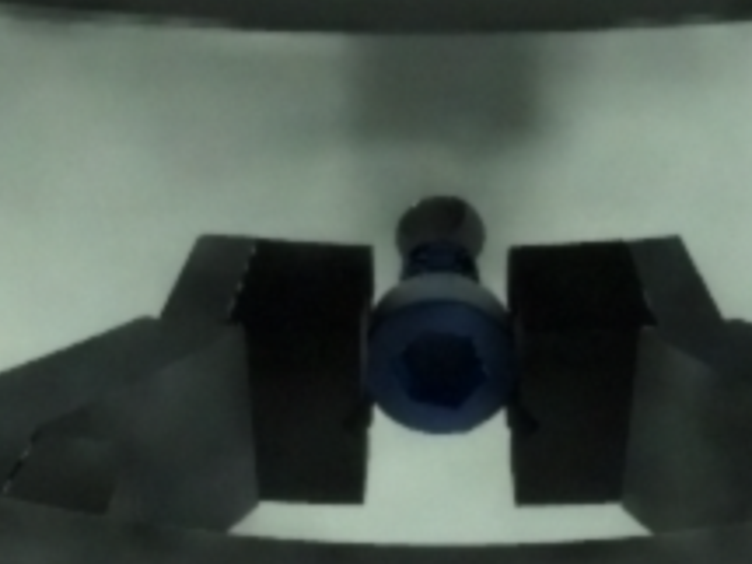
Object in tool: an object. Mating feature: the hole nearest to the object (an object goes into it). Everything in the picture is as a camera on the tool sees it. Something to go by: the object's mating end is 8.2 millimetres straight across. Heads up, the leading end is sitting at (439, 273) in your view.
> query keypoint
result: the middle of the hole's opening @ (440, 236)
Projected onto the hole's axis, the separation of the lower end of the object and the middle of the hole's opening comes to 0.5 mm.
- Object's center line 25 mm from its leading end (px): (437, 356)
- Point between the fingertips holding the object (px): (439, 303)
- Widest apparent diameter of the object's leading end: 78 px
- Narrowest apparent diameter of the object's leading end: 70 px
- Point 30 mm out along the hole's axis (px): (480, 334)
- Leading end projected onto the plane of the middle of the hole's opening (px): (439, 272)
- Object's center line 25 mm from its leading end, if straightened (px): (470, 359)
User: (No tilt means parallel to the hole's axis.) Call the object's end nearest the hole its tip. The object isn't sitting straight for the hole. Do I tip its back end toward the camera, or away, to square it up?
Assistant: Away
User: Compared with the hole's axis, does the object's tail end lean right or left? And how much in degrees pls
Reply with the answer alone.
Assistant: Left, 6°
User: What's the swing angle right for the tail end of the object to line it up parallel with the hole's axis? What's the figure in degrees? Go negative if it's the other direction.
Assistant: 6
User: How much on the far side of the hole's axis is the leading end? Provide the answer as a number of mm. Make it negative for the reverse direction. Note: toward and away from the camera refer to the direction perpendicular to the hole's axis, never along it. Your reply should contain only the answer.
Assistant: 3.8
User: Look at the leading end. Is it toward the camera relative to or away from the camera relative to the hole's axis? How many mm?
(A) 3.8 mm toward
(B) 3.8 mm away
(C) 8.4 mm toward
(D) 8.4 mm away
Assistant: B
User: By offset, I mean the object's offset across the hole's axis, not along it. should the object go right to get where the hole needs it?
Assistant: yes
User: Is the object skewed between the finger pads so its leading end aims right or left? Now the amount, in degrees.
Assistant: Right, 1°
